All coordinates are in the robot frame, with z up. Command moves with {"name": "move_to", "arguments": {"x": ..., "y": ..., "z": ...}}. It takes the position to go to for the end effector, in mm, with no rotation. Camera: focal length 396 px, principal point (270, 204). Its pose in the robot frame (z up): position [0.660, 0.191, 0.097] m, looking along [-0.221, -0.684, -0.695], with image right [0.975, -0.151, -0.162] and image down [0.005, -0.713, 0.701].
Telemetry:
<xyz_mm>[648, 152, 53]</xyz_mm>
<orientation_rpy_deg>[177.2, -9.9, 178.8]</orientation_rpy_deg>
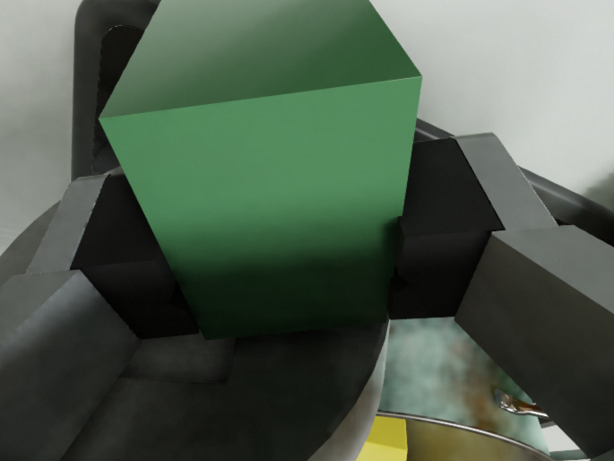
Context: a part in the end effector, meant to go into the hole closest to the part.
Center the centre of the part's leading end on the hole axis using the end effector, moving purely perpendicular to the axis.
{"name": "move_to", "arguments": {"x": 625, "y": 152, "z": 57}}
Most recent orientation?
[177.2, -9.9, 178.8]
